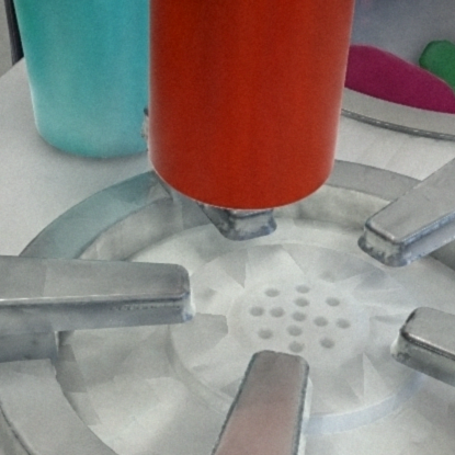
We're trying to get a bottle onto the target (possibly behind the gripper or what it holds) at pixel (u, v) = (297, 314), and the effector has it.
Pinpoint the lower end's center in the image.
(241,157)

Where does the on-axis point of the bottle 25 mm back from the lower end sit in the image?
(249,34)

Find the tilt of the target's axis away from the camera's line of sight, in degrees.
50°

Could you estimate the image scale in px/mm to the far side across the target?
3.1

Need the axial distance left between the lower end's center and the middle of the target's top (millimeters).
34.2 mm

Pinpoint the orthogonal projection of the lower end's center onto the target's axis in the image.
(311,176)

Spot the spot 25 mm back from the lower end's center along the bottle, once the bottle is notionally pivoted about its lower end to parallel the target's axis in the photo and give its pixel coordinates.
(246,33)

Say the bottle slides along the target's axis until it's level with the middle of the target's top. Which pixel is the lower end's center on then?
(234,296)

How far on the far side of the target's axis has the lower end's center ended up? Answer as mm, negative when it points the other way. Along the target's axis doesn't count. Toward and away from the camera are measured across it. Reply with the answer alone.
4.5

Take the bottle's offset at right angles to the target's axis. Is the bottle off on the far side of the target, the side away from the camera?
Yes

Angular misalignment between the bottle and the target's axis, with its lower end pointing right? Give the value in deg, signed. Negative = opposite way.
-1

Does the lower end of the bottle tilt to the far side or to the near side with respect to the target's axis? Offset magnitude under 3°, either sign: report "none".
none
